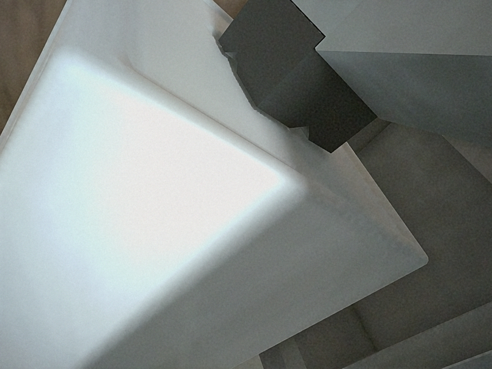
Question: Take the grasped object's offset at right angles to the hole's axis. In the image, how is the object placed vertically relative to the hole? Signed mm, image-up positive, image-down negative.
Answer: -2 mm

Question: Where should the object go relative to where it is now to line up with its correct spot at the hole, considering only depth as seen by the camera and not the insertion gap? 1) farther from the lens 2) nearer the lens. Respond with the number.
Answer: 2

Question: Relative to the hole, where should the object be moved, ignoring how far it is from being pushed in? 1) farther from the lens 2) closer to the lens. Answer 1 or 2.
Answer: 2

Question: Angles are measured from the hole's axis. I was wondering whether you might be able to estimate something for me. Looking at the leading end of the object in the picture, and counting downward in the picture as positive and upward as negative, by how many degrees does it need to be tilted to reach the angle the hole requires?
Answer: -13°

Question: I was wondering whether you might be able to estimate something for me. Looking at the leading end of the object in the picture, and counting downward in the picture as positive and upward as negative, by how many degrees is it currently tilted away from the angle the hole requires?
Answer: +13°

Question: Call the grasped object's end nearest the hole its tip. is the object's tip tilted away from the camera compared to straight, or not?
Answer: yes

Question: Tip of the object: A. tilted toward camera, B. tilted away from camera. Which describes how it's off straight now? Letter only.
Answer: B

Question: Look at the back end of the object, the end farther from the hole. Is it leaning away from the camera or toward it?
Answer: Toward it
